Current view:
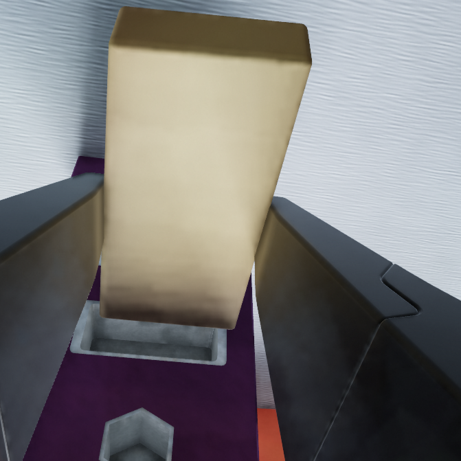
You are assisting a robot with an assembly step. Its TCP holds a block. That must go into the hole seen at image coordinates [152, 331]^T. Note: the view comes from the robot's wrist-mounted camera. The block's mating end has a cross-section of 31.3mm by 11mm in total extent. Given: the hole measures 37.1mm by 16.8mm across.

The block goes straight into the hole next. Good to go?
Not yet. Swing the block's tail end 7 degrees further from the camera, pivoting on its leading end. Move the block 0.39 cm to the left and 1.21 cm further from the camera. Then push it straight in.
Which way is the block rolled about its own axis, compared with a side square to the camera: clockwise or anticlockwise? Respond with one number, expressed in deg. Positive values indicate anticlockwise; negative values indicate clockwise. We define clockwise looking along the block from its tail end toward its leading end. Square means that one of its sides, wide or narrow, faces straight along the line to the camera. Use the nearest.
-2
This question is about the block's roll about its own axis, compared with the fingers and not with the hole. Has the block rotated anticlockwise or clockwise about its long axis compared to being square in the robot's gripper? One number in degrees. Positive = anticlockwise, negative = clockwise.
0
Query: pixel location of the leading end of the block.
[169, 305]
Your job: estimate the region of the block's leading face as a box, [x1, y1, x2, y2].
[98, 280, 235, 331]
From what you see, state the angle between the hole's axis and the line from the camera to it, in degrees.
39 degrees
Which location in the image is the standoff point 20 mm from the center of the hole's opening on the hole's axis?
[155, 282]
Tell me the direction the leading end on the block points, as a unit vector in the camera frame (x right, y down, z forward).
[-0.12, 0.63, 0.76]
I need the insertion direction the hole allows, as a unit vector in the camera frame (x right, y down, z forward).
[-0.13, 0.72, 0.68]
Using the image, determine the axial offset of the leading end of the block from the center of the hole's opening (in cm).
2.48 cm
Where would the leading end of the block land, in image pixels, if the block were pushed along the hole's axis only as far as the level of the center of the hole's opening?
[163, 368]
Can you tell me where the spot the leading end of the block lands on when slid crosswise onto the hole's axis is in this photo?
[156, 268]
